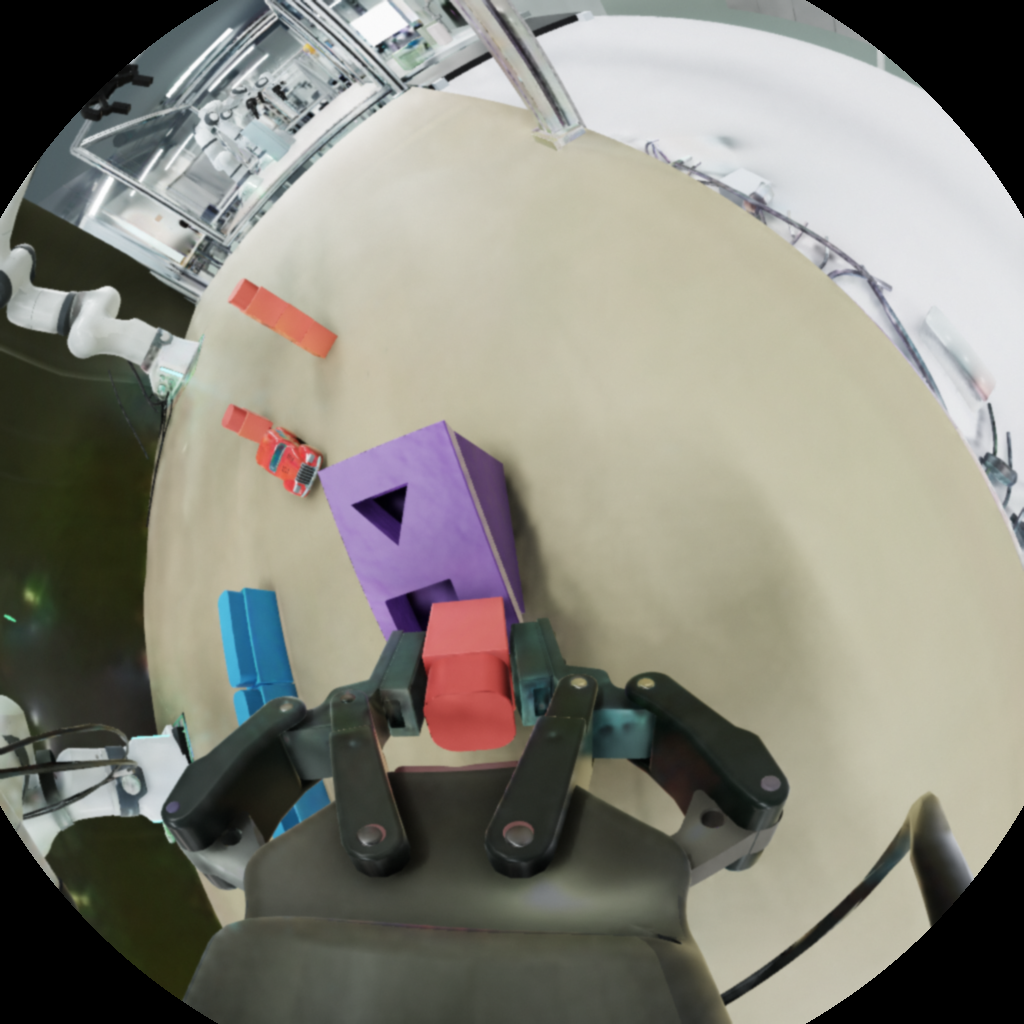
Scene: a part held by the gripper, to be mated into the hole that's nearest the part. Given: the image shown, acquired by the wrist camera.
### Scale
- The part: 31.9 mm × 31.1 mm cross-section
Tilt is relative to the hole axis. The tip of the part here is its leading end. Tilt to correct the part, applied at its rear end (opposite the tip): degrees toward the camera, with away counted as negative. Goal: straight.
10°

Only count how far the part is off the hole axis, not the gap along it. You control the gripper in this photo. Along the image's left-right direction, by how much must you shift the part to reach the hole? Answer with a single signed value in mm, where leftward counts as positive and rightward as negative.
+19.0 mm

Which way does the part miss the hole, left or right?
right

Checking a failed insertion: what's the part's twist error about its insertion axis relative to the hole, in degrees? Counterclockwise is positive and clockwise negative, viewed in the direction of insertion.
-14°

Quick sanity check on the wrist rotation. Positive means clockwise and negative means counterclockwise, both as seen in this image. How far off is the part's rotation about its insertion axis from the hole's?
14°

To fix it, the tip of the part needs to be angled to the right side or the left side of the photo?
It needs to be angled to the right side.

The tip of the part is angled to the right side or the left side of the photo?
It is angled to the left side.
